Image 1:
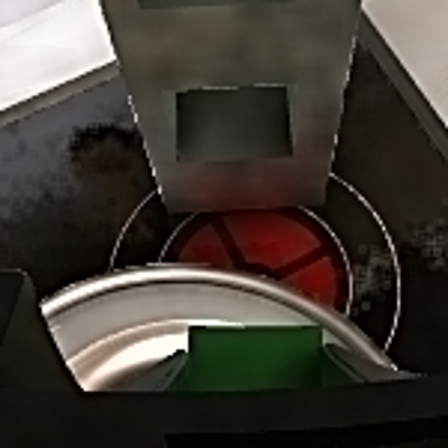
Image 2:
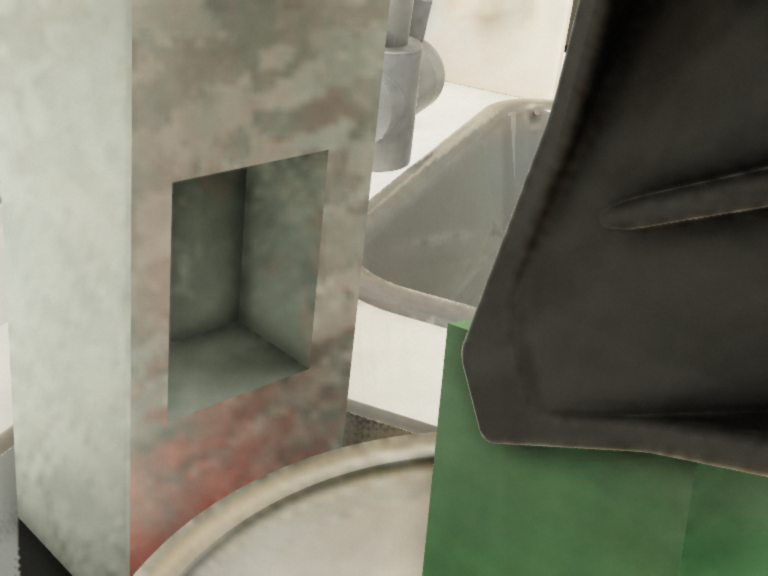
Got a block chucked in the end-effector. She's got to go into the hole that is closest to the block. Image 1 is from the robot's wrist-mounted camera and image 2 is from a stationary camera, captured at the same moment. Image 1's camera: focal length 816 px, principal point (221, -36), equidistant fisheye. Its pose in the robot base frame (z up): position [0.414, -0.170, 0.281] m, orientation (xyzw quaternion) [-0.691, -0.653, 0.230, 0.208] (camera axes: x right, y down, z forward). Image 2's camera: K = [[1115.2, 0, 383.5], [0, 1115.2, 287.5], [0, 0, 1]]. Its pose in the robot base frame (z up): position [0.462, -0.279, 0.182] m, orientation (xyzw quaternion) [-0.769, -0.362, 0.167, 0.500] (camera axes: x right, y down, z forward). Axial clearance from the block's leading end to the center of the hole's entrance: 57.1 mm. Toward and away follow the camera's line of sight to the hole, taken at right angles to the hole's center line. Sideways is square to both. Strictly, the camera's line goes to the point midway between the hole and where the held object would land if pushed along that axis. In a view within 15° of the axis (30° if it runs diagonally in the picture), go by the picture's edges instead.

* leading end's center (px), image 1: (245, 356)
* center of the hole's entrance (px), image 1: (232, 126)
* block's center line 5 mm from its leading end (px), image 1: (246, 377)
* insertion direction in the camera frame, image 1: [-0.04, -0.81, 0.59]
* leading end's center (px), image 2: (500, 445)
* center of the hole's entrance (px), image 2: (248, 285)
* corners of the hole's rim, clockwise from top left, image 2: (172, 182), (328, 149), (309, 368), (167, 422)
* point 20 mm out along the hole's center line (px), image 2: (324, 334)
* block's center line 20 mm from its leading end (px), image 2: (620, 498)
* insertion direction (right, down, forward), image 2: [-0.68, -0.39, 0.62]
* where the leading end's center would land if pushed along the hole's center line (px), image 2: (249, 284)
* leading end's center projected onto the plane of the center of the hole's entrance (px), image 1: (233, 126)
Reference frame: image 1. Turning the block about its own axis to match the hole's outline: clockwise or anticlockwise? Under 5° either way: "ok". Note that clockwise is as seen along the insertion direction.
anticlockwise
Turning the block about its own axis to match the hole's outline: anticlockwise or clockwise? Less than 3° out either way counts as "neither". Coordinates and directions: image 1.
anticlockwise
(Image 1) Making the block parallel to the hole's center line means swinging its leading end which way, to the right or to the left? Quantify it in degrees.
1° left
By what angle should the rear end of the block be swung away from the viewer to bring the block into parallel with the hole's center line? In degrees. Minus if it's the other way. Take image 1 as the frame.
10
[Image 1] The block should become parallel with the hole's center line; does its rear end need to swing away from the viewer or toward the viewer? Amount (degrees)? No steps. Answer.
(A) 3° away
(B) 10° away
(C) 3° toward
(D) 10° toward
B
